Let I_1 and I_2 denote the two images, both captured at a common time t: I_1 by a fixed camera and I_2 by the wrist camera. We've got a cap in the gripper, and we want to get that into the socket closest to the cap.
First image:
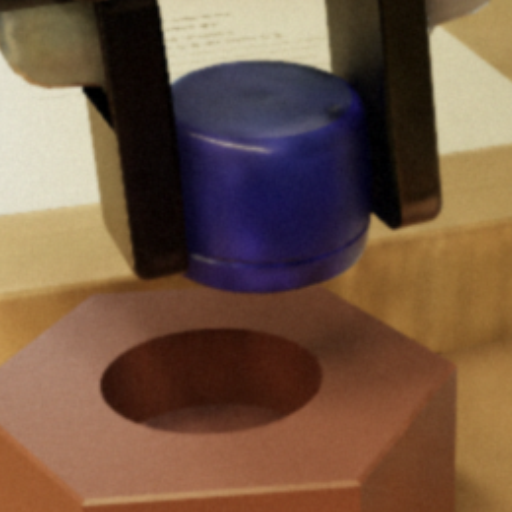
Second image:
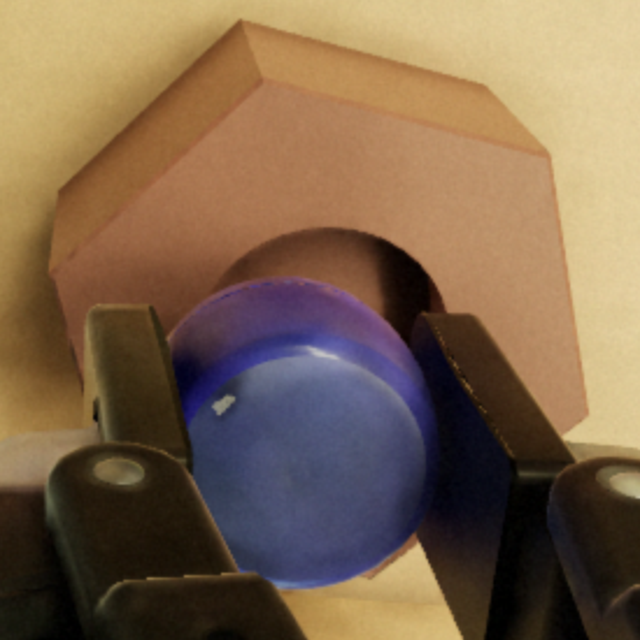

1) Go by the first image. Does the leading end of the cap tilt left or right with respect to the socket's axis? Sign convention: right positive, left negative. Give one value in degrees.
-1

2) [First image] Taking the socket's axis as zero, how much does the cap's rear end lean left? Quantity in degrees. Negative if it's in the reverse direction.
-1

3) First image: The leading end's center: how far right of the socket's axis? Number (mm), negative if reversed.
7.9

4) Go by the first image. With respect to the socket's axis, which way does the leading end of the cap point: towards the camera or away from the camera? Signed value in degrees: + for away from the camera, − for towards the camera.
5

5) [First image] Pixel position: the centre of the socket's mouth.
[211, 378]

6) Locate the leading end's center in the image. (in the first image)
[261, 242]

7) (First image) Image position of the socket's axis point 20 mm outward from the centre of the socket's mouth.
[204, 250]

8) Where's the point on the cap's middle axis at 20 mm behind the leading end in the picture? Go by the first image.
[258, 109]

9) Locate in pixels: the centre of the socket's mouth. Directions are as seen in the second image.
[320, 346]

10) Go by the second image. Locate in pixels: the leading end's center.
[277, 398]

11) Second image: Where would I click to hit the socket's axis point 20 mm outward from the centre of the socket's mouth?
[341, 414]

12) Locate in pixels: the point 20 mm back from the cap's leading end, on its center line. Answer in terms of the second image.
[299, 464]

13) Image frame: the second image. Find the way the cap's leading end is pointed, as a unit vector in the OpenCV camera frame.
[0.08, -0.31, 0.95]

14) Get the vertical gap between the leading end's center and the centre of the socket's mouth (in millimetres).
21.0 mm

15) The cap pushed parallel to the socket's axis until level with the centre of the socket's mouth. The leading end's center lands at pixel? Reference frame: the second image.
[261, 328]

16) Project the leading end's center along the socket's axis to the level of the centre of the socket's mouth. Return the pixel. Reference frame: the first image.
[266, 375]
